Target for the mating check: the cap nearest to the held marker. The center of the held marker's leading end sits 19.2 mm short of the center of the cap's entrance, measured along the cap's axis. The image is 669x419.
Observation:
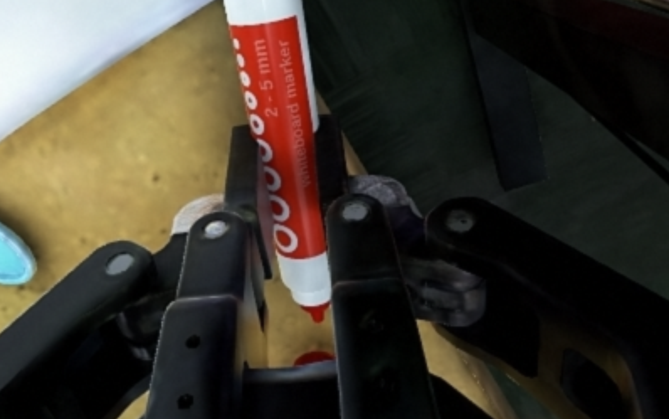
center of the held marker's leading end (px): (318, 319)
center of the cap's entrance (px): (318, 370)
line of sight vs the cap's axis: 46°
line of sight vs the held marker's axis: 49°
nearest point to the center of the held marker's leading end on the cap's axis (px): (317, 318)
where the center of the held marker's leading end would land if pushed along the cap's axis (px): (319, 370)
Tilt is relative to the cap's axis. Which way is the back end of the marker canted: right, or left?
It's canted left.
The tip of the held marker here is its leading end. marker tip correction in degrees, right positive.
-7
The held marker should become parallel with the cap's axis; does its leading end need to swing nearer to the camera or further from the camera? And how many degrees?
1° nearer
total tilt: 7°
